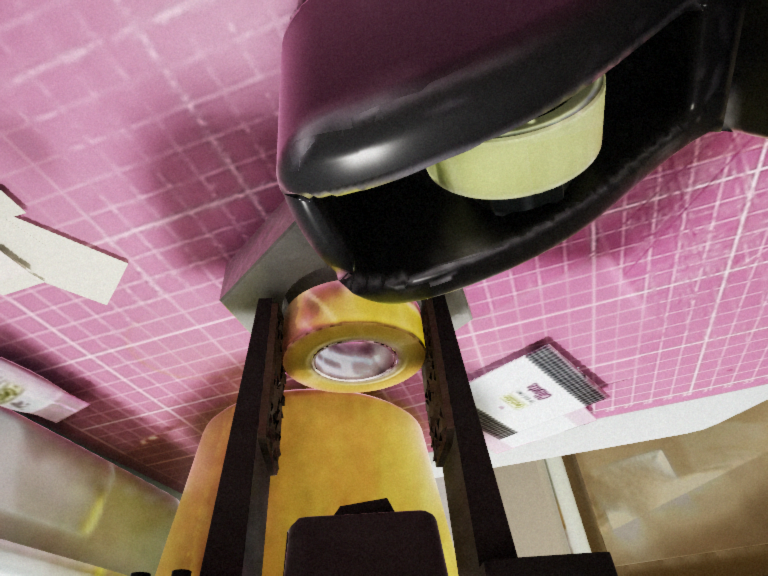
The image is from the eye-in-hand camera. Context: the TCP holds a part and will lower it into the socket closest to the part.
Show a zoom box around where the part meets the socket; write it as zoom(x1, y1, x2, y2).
zoom(220, 160, 470, 410)
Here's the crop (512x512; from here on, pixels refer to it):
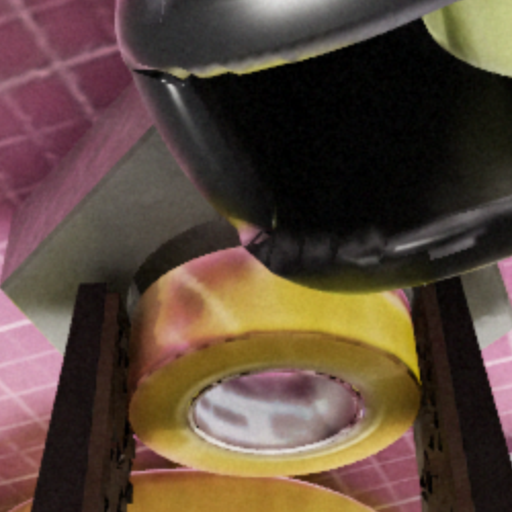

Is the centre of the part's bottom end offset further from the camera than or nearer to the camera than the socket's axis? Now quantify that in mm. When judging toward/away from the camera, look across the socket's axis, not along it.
nearer, 2.3 mm

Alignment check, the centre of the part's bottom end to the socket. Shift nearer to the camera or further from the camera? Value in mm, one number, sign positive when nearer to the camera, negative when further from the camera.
-2.3

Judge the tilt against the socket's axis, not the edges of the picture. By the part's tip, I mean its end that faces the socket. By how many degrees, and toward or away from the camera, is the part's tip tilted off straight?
5 degrees, toward the camera.

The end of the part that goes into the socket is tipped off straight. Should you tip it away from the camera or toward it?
away
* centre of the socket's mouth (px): [271, 310]
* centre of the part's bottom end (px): [272, 327]
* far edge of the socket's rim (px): [274, 390]
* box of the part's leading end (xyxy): [131, 242, 409, 395]
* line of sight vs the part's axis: 57°
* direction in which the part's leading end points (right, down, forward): [-0.07, -0.80, 0.59]
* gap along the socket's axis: 5.3 mm
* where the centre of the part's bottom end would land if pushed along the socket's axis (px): [271, 301]
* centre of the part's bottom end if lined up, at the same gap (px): [272, 335]
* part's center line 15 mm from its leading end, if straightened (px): [275, 405]
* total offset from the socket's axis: 2.3 mm
